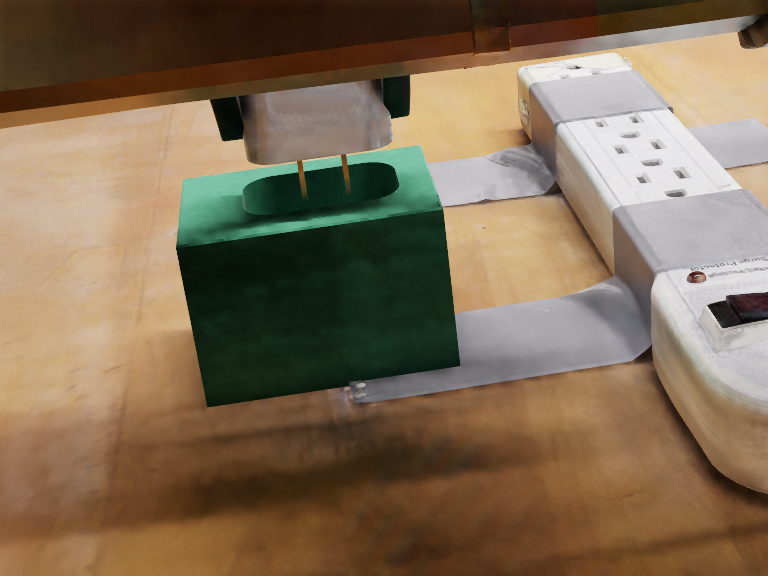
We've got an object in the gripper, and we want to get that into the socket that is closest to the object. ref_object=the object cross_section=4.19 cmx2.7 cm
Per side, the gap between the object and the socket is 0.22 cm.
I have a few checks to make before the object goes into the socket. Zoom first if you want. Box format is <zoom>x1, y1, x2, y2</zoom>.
<zoom>160, 0, 520, 360</zoom>
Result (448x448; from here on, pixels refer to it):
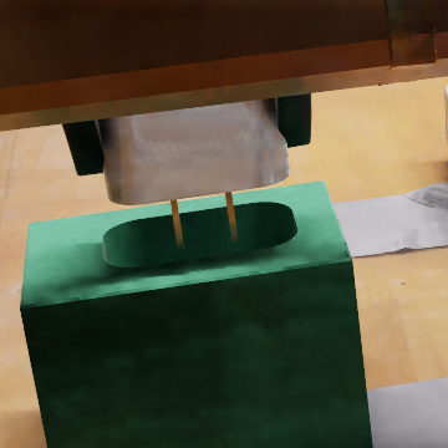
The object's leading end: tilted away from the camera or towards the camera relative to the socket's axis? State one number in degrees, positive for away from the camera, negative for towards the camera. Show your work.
If it were straight, the object would be seen about 69° from end-on
It's seen about 70° from end-on
Its back end leans 70 - 69 = 1° away from the camera, so its leading end points towards the camera
Final answer: -1
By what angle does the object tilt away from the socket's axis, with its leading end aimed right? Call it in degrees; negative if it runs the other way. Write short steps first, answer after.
Leading end at (207, 243)
30 mm back along its center line: (189, 120)
If it were straight, that would be at (189, 121)
The difference has a component of 0.1 px right
At about 4.43 px/mm, that's 0.1 / 4.43 = 0.0 mm
Its back end leans asin(0.0 / 30) = 0° that way
Final answer: 0
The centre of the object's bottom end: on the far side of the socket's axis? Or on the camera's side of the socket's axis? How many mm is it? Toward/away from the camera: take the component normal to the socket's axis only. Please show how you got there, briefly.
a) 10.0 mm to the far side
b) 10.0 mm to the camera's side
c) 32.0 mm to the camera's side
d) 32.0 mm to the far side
Leading end at (207, 243), socket at (199, 233)
Gap along the axis ≈ 1.0 mm
Pushed straight in, it lands at (208, 247)
Its miss has a component of 15.4 px towards the camera
Scale that way ≈ 1.54 px/mm
Offset = 15.4 / 1.54 = 10.0 mm
Final answer: b
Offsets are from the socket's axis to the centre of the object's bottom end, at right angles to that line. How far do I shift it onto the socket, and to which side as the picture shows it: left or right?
1.7 mm to the left
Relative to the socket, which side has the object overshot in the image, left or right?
Right
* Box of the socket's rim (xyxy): [102, 202, 297, 266]
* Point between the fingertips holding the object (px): (191, 129)
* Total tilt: 1°
